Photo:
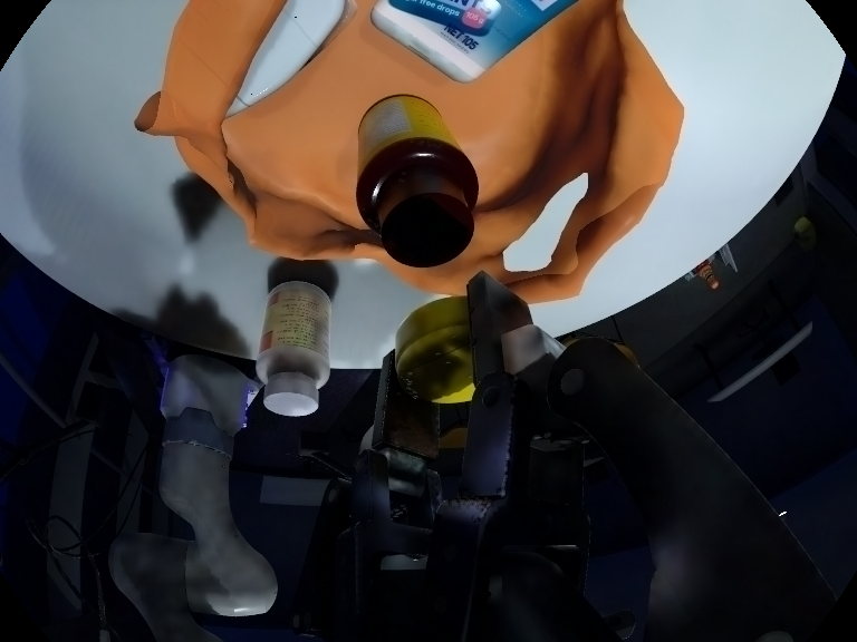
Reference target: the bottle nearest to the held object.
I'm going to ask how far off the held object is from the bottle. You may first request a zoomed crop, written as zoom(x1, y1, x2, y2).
zoom(300, 150, 590, 440)
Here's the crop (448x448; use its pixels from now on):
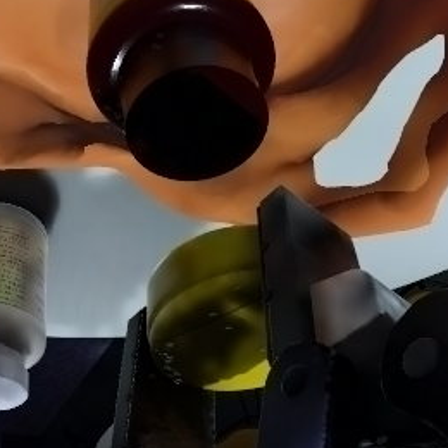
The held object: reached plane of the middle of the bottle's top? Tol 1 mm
No
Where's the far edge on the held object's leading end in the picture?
(250, 336)
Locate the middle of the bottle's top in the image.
(198, 127)
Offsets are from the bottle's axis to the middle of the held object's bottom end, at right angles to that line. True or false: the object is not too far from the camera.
False
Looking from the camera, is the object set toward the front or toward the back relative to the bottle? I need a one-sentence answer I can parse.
It is set toward the back.
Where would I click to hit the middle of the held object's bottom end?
(238, 289)
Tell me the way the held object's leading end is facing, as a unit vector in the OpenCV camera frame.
[-0.10, -0.75, 0.65]
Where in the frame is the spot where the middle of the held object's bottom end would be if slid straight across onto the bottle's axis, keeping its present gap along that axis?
(223, 225)
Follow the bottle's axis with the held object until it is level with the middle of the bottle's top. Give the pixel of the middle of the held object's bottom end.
(214, 193)
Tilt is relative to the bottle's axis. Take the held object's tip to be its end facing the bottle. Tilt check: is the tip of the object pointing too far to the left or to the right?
right
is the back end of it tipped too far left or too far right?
left
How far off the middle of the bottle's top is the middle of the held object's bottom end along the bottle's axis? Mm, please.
30.0 mm
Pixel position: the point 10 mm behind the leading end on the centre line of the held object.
(245, 327)
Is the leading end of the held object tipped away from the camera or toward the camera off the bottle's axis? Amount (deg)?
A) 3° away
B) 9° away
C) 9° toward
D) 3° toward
A
